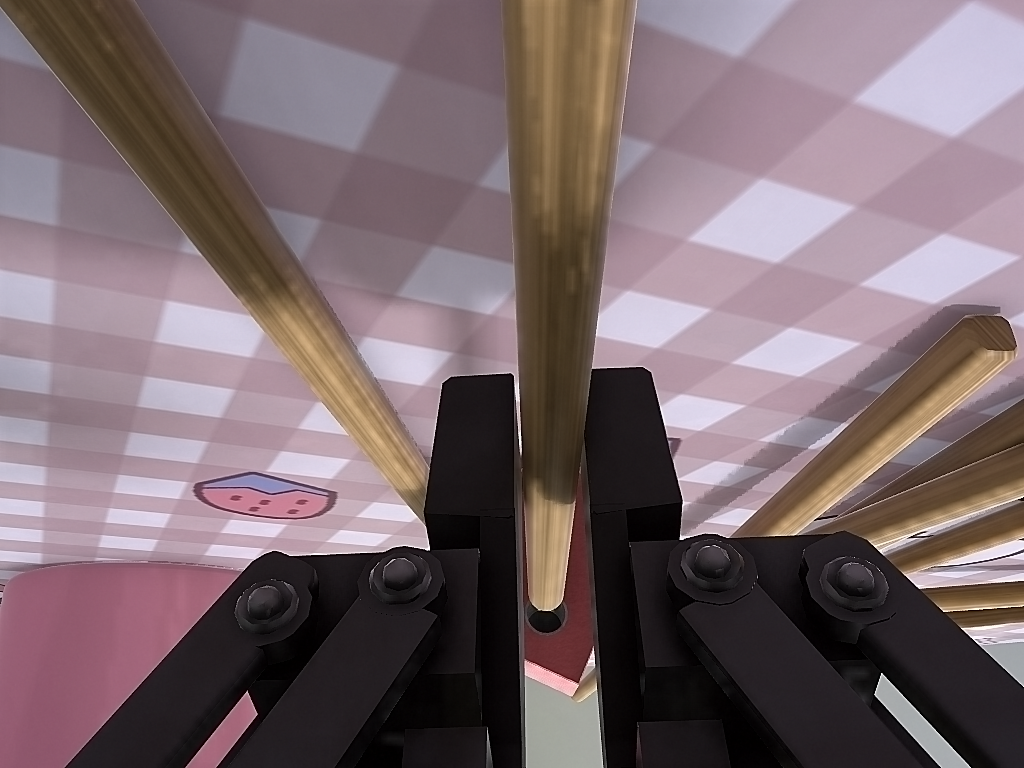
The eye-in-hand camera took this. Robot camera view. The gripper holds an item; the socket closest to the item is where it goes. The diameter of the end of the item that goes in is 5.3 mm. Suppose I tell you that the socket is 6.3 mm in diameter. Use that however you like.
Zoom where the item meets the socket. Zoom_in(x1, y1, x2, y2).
zoom_in(500, 520, 630, 650)
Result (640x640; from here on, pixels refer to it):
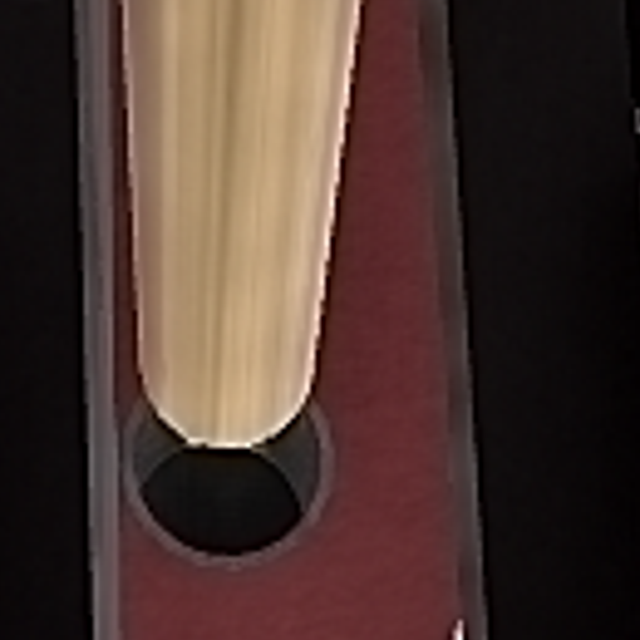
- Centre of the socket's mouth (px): [227, 459]
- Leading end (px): [226, 374]
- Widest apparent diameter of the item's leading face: 173 px
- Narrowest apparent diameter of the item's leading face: 167 px
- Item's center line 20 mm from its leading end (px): [234, 172]
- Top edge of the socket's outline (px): [226, 363]
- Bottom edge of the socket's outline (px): [228, 556]
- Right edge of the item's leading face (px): [312, 374]
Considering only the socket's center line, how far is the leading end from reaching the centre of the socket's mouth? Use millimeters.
Unclear when looking along the axis: about 8 to 25 mm. A side view would help.
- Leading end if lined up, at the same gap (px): [240, 364]
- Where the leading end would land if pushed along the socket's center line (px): [214, 468]
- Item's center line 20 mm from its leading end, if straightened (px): [244, 234]
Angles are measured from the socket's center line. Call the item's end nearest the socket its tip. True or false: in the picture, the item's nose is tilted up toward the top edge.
False
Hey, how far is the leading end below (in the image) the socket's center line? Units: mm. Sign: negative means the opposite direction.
0.3
